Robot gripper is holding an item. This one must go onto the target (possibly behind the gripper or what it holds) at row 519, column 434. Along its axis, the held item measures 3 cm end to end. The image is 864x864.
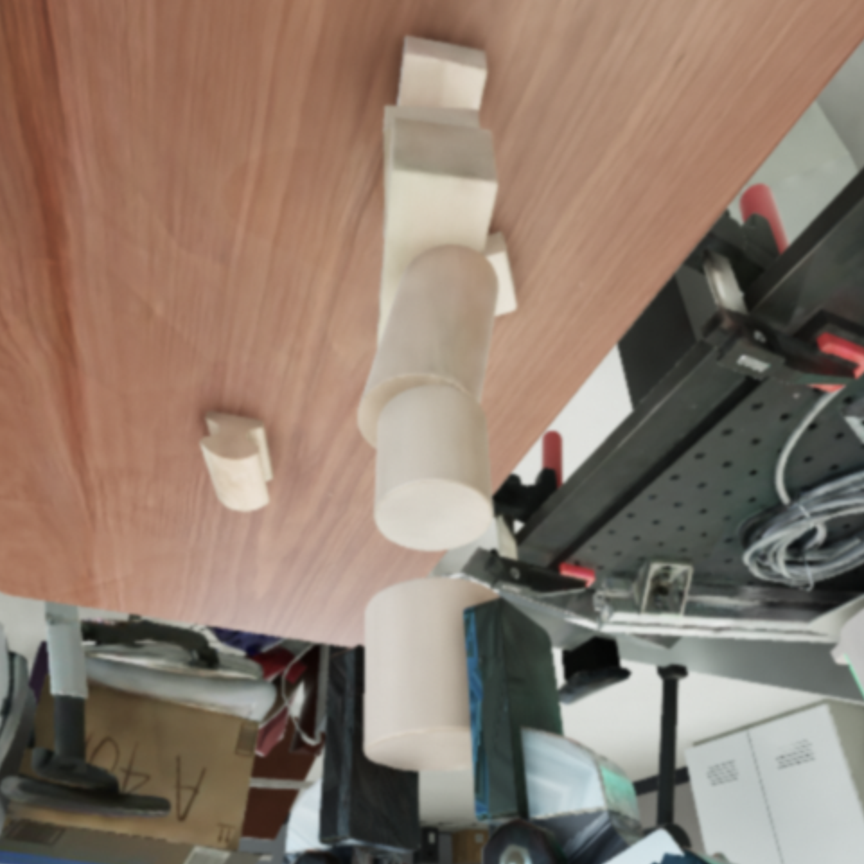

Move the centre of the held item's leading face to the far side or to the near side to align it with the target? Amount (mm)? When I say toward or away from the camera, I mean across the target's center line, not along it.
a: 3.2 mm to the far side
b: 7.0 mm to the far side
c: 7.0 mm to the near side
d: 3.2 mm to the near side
b
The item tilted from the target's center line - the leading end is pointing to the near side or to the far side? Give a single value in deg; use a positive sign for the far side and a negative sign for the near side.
0
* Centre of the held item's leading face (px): (434, 610)
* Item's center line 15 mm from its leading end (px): (437, 678)
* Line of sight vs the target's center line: 55 degrees
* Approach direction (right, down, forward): [-0.01, -0.87, 0.49]
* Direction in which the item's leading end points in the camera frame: [-0.03, -0.87, 0.49]
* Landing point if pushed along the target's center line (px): (432, 501)
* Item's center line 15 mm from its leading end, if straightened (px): (436, 679)
